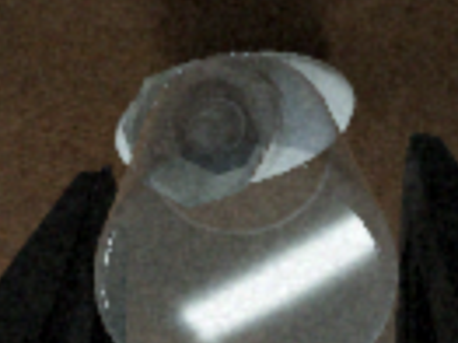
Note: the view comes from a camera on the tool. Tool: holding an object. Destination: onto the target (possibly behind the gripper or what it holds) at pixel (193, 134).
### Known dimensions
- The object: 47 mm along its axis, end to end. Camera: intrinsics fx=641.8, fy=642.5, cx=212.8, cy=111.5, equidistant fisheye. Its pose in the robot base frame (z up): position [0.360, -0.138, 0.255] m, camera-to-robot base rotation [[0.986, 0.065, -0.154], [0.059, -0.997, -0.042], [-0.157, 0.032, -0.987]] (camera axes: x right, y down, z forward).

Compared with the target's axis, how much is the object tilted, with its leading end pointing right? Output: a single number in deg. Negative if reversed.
-7

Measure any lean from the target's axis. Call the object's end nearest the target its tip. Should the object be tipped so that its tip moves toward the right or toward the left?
Its tip should move toward the right.

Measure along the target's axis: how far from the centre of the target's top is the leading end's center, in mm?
Can't tell exactly when looking along the axis: about 0 to 12 mm. A look from the side would help.
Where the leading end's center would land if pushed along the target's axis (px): (243, 144)

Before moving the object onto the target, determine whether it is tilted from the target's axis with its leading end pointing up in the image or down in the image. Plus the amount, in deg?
13° up

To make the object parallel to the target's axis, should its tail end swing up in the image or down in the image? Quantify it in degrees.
13° up
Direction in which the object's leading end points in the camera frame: [0.02, -0.25, 0.97]
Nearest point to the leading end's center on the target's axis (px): (186, 136)

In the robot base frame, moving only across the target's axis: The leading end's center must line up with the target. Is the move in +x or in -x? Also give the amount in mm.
8.9 mm -x
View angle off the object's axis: 18°

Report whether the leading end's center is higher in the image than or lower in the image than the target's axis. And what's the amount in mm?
1.6 mm lower

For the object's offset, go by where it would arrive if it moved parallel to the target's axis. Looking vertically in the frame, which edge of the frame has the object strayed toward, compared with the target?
The bottom edge
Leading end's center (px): (239, 147)

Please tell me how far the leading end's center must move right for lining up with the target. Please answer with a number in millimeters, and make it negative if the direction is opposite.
-8.8

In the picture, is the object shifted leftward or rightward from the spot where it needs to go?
It's shifted rightward.

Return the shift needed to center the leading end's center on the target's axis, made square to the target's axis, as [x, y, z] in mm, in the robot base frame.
[-8.9, 1.1, 0.0]

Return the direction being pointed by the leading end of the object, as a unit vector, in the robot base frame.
[-0.14, 0.21, -0.97]
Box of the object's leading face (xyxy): [142, 51, 335, 235]
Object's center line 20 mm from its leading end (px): (241, 193)
